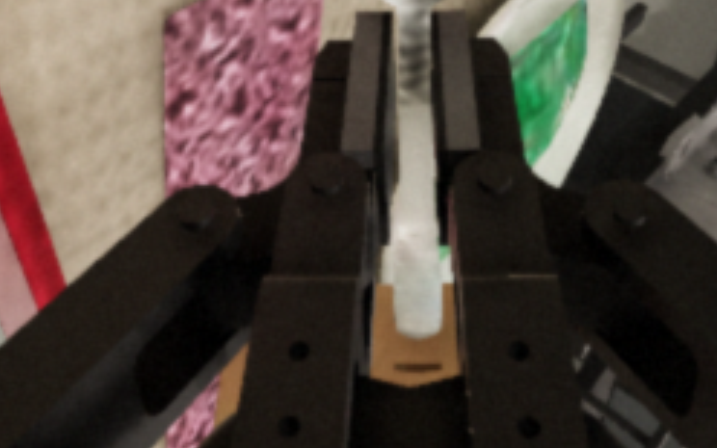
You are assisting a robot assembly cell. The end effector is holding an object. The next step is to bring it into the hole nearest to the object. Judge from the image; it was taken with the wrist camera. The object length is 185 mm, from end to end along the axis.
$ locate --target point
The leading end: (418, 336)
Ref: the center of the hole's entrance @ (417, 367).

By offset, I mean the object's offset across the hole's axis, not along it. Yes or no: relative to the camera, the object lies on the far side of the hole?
Yes
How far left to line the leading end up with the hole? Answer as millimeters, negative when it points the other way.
1
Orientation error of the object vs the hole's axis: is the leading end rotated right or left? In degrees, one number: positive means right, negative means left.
-1
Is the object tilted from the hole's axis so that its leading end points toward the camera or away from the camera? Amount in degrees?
Away, 7 degrees
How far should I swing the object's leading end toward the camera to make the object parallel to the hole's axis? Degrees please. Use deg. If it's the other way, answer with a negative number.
7
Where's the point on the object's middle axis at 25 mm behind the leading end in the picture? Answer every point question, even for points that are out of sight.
(418, 302)
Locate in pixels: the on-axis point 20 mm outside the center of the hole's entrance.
(415, 335)
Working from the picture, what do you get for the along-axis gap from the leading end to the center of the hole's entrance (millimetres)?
12 mm
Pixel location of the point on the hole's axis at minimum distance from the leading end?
(416, 349)
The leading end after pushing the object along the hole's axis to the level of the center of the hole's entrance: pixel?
(419, 355)
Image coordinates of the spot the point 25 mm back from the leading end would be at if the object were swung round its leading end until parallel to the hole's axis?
(415, 292)
